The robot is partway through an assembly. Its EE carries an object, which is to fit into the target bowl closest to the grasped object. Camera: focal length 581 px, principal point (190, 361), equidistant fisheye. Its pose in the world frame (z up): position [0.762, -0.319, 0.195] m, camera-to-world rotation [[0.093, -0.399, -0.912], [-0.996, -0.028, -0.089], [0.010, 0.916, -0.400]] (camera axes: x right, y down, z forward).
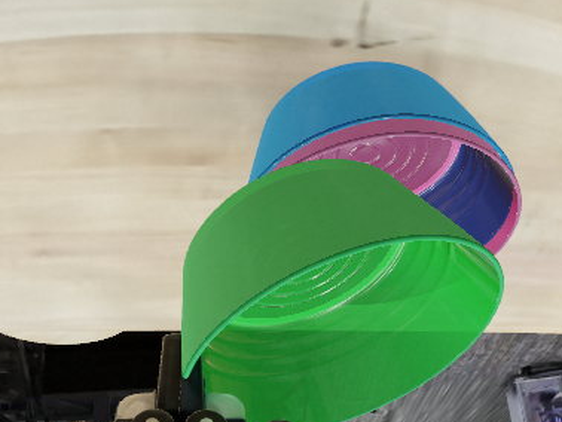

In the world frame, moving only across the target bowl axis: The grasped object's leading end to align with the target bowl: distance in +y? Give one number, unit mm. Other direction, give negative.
-38.3

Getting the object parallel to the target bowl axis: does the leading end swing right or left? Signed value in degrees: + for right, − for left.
15

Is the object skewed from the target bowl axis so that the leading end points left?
yes

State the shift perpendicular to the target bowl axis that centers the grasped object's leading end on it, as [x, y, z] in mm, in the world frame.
[-1.6, -38.3, 0.0]

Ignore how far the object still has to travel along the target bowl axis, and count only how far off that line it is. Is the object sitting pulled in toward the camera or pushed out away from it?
Pulled in toward the camera, 17.1 mm.

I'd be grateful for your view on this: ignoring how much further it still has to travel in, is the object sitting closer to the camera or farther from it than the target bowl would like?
closer

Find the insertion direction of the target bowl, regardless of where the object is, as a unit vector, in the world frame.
[0.00, 0.00, -1.00]

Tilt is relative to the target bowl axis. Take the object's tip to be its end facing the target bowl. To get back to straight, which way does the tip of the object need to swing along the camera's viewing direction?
Toward the camera

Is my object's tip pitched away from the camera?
Yes.

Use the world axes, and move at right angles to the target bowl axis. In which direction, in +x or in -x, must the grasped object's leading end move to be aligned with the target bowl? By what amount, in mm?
-x, 1.6 mm

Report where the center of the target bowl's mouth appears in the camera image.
(385, 235)

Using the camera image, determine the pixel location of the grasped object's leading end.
(300, 250)

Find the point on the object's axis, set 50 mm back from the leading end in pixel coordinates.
(350, 359)

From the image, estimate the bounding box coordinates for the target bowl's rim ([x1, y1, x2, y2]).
[245, 137, 517, 303]

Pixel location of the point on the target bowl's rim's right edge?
(517, 216)

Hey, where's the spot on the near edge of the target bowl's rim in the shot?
(376, 138)

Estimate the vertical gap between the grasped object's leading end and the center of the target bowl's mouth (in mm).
11.9 mm

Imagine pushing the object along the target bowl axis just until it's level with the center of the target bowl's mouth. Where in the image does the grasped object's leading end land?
(297, 225)
